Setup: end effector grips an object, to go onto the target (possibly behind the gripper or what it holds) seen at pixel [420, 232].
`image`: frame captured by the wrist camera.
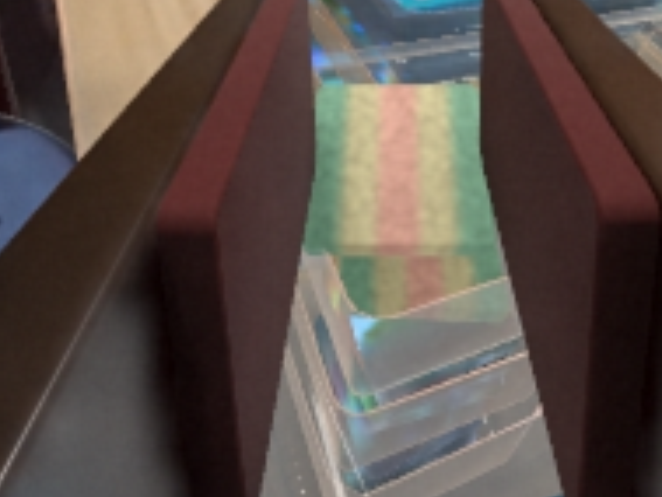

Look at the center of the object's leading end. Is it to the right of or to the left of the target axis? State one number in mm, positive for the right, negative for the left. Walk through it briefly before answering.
Bottom at [398, 168], target at [420, 232]
Gap along the axis ≈ 14.1 mm
Pushed straight on, it lands at [385, 249]
Its miss has a component of 31.4 px to the left
Scale that way ≈ 7.69 px/mm
Offset = 31.4 / 7.69 = 4.1 mm
Answer: -4.1

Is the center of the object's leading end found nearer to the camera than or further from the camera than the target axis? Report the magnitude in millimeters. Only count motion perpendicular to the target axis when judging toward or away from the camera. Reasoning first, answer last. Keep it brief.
Bottom at [398, 168], target at [420, 232]
Gap along the axis ≈ 14.1 mm
Pushed straight on, it lands at [385, 249]
Its miss has a component of 24.2 px nearer to the camera
Scale that way ≈ 6.33 px/mm
Offset = 24.2 / 6.33 = 3.8 mm
Answer: Nearer, 3.8 mm

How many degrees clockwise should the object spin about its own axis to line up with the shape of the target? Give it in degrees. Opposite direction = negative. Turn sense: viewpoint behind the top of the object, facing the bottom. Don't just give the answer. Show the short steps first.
Across its bottom, its midline runs from [311, 168] to [485, 168]
Matched to the target, that would run from [311, 170] to [485, 167]
So it's rolled about 1° clockwise
Answer: -1

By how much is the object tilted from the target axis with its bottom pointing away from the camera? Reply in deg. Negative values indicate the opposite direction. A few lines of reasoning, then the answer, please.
If it were straight, the object would be seen about 45° from end-on
It's seen about 32° from end-on
Its top leans 45 - 32 = 13° nearer to the camera, so its bottom points further from the camera
Answer: 13

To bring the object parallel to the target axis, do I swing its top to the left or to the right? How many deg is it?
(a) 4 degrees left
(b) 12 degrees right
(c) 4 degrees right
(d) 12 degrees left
c
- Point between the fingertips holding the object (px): [396, 66]
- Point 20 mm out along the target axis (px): [442, 116]
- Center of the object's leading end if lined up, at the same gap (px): [435, 153]
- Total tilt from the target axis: 15 degrees
